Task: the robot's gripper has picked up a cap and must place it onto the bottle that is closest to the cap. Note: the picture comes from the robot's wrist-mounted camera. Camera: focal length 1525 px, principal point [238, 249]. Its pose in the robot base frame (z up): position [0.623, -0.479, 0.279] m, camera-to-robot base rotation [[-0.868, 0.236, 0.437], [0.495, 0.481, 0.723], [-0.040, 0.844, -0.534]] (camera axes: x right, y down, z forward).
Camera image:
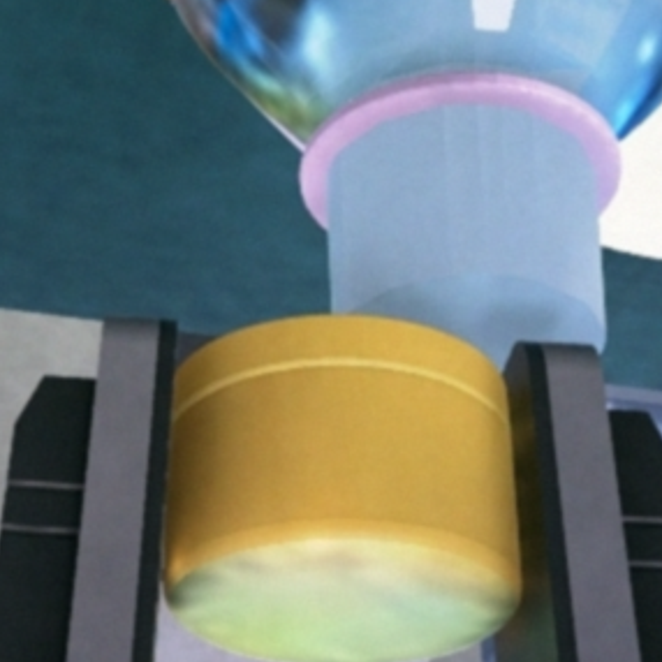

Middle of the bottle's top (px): [468, 343]
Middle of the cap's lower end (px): [336, 399]
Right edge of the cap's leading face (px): [506, 395]
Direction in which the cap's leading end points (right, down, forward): [0.02, -0.83, 0.56]
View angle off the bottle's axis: 61 degrees
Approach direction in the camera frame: [0.04, -0.84, 0.53]
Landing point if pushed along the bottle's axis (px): [336, 319]
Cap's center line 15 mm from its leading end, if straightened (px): [335, 549]

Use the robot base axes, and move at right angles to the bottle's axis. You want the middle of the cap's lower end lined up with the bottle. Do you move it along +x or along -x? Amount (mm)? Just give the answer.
-x, 9.7 mm

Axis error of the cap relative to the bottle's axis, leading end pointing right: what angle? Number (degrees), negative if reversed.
-1

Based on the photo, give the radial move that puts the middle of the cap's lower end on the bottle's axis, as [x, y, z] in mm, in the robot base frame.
[-9.7, 10.1, 0.0]

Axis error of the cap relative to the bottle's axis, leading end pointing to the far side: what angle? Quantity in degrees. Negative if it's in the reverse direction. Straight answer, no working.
1

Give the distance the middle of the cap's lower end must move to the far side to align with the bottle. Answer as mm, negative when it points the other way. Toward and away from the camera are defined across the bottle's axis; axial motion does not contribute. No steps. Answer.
5.3

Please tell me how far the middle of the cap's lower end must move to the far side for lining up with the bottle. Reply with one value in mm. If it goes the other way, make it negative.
5.3

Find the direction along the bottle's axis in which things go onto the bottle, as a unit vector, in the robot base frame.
[0.00, 0.00, -1.00]

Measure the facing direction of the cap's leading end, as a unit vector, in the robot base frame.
[0.03, 0.01, -1.00]

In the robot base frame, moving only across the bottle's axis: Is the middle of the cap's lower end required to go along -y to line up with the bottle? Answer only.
No

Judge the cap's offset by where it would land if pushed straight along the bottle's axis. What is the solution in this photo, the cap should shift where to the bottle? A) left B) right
B

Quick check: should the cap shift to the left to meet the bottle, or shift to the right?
It should shift to the right.
